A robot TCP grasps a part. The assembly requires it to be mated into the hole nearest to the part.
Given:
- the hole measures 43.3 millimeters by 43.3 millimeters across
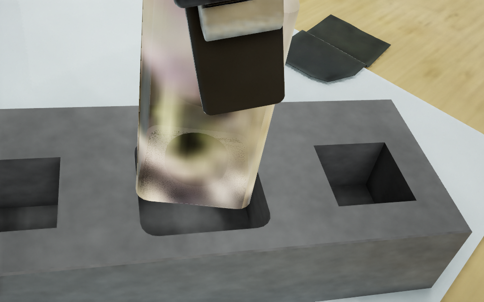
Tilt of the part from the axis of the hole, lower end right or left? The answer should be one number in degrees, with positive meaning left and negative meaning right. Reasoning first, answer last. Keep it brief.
Lower end at [195, 166]
20 mm back along its center line: [201, 123]
If it were straight, that would be at [200, 124]
The difference has a component of 1.5 px right
At about 3.07 px/mm, that's 1.5 / 3.07 = 0.5 mm
Its top leans asin(0.5 / 20) = 1° that way, so its lower end points left
Answer: 1
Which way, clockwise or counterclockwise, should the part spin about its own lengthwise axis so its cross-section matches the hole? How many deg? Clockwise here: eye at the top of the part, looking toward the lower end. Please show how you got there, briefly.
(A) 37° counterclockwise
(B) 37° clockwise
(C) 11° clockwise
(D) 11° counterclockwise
Across its lower end, its midline runs from [141, 160] to [248, 171]
Matched to the hole, that would run from [140, 167] to [247, 164]
So it's rolled about 11° clockwise
Answer: D
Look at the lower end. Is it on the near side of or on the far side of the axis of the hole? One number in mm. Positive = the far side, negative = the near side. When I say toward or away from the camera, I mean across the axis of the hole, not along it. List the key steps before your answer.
Lower end at [195, 166], hole at [200, 181]
Gap along the axis ≈ 2.5 mm
Pushed straight in, it lands at [195, 171]
Its miss has a component of 10.2 px to the far side
Scale that way ≈ 2.09 px/mm
Offset = 10.2 / 2.09 = 4.9 mm
Answer: 4.9
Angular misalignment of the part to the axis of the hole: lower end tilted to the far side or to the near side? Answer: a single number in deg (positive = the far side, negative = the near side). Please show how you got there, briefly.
If it were straight, the part would be seen about 44° from end-on
It's seen about 46° from end-on
Its top leans 46 - 44 = 2° to the far side, so its lower end points to the near side
Answer: -2
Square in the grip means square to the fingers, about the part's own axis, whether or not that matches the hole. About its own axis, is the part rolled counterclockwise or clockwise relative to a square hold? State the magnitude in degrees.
10° clockwise
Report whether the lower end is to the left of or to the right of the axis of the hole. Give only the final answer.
left
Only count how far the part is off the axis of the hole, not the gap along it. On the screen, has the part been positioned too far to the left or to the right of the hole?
It has been positioned too far to the left.
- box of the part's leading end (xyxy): [133, 125, 250, 212]
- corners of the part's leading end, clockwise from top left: [147, 125], [247, 136], [250, 212], [133, 201]
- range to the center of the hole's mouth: 18.4 cm
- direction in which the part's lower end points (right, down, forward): [-0.16, 0.73, 0.67]
